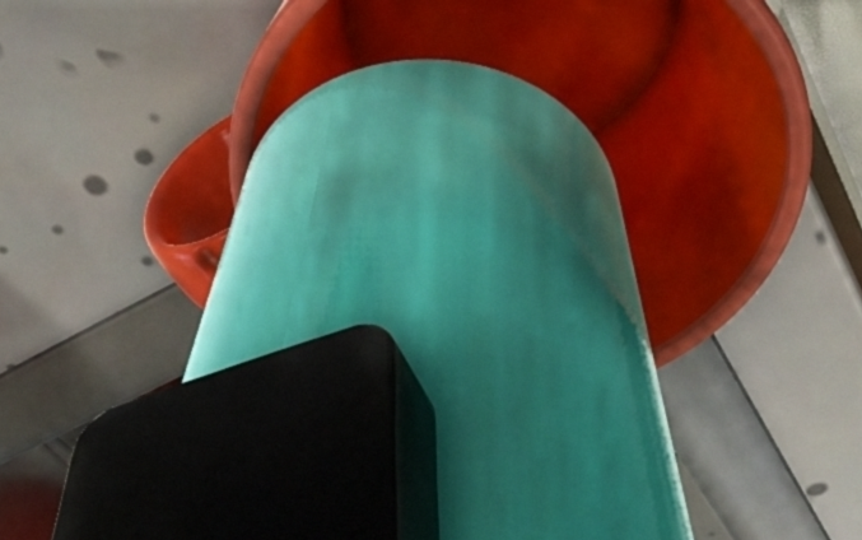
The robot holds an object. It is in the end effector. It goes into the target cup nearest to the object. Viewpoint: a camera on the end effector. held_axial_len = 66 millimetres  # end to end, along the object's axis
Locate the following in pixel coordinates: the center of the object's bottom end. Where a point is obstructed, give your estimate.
(430, 215)
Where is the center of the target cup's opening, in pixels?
(517, 194)
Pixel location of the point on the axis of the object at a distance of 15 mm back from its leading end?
(426, 324)
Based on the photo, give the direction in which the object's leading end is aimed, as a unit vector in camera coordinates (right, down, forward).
[0.02, -0.81, 0.59]
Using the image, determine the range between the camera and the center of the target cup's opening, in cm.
13.4 cm
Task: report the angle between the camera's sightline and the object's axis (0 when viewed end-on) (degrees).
41
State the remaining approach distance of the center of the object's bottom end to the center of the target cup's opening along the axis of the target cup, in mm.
4 mm
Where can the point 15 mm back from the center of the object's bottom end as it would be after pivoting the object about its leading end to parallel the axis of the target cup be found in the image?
(427, 312)
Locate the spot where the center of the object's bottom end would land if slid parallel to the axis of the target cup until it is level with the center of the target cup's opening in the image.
(431, 192)
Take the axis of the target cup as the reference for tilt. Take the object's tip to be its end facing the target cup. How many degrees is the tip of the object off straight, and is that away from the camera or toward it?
6°, toward the camera
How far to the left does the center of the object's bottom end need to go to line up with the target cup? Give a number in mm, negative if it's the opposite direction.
-9
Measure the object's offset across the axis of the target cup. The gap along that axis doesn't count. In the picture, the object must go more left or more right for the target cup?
More right
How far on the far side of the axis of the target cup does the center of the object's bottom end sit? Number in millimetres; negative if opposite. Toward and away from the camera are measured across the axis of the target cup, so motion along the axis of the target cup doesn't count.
0
